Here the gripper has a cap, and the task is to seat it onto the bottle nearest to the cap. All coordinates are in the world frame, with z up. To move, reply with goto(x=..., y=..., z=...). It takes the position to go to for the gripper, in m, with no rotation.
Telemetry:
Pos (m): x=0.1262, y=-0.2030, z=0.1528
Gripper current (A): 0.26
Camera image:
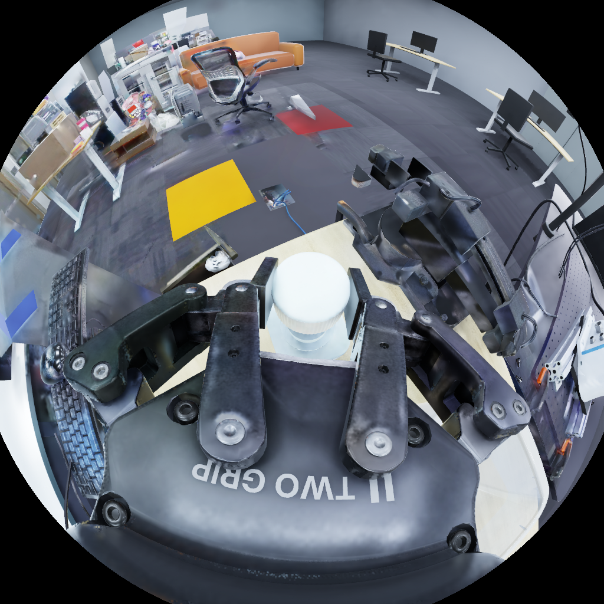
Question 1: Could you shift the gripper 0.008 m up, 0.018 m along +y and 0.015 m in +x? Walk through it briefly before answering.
Now at x=0.1262, y=-0.2030, z=0.1528
Move by x=0.0150, y=0.0180, z=0.0080
x: 0.1262 + 0.0150 = 0.1412
y: -0.2030 + 0.0180 = -0.1850
z: 0.1528 + 0.0080 = 0.1608
=> goto(x=0.1412, y=-0.1850, z=0.1608)

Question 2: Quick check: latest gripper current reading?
0.26 A
